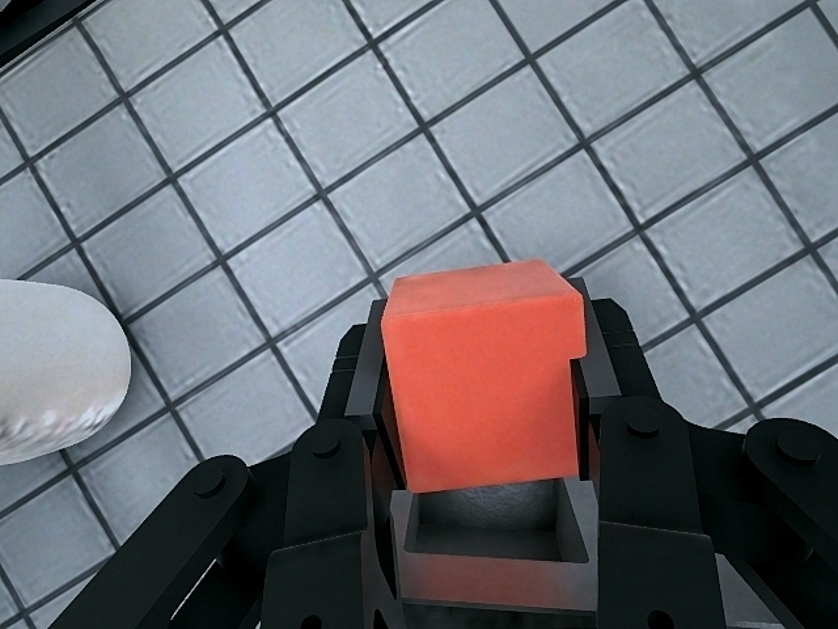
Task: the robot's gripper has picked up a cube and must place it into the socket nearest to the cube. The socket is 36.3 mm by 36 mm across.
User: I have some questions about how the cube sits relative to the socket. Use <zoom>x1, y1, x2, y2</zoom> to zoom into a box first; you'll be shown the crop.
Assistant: <zoom>328, 119, 838, 629</zoom>
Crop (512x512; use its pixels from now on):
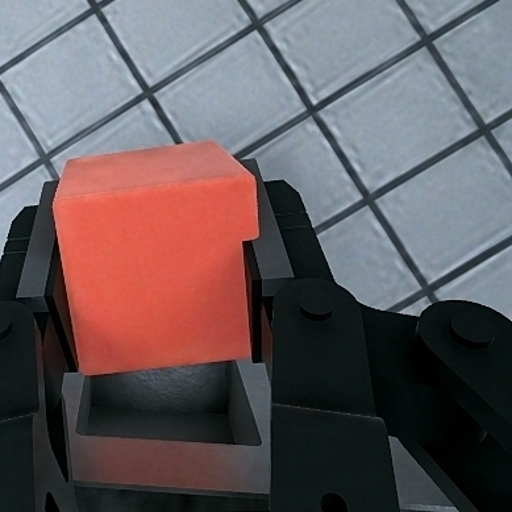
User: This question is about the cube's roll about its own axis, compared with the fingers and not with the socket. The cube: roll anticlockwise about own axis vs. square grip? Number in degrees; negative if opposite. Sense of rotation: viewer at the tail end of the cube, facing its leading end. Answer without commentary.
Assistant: 6
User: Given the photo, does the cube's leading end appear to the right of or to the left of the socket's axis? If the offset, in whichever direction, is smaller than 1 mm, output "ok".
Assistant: ok
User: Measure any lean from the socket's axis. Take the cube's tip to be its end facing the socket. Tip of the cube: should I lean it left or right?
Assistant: Left.
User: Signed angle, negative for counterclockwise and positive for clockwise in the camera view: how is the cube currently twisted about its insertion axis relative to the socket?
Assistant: -3°
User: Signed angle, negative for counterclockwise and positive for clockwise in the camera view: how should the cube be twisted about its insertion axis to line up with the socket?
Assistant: 3°
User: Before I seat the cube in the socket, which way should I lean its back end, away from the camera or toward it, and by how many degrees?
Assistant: Away from the camera, by 3 degrees.
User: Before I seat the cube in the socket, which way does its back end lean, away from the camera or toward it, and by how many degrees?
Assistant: Toward the camera, by 3 degrees.
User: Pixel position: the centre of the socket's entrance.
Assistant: (163,387)
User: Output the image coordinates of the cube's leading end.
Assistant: (163,322)
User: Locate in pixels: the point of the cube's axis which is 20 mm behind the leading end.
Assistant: (153,237)
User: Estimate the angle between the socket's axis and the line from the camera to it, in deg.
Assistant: 57
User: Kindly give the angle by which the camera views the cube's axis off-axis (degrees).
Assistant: 61
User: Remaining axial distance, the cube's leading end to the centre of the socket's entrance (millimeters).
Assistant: 16 mm
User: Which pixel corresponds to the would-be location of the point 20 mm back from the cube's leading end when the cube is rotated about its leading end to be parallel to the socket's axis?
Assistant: (167,235)
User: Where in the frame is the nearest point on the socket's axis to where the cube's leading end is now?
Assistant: (166,322)
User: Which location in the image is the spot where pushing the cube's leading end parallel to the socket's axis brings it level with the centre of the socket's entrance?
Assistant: (161,387)
